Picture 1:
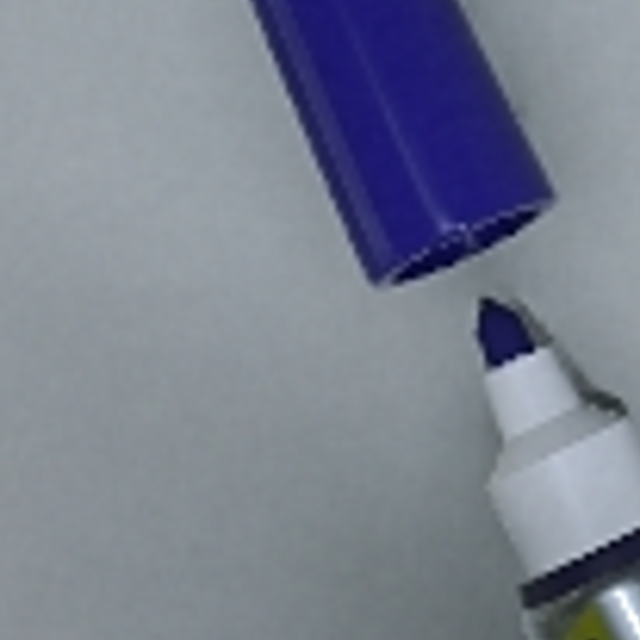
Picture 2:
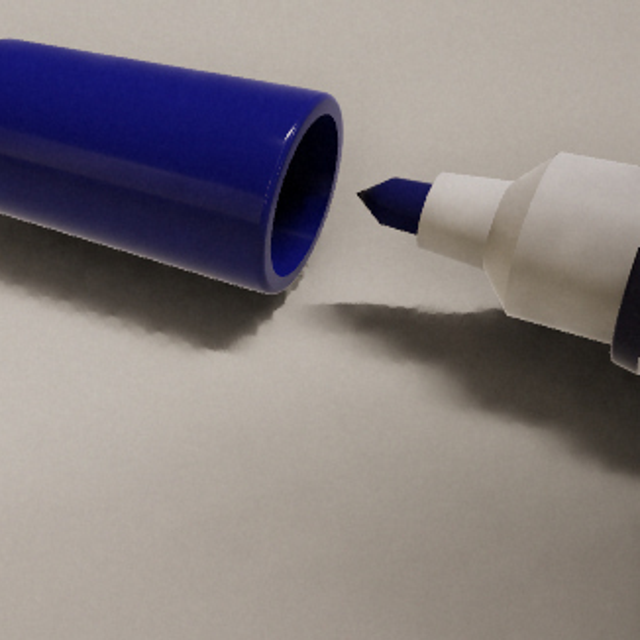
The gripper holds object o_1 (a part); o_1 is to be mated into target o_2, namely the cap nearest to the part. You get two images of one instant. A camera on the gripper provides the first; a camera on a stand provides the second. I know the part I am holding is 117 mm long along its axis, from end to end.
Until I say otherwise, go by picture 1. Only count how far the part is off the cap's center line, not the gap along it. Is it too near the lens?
Yes

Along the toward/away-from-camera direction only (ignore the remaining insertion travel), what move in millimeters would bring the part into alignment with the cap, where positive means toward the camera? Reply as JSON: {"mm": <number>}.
{"mm": -1.6}
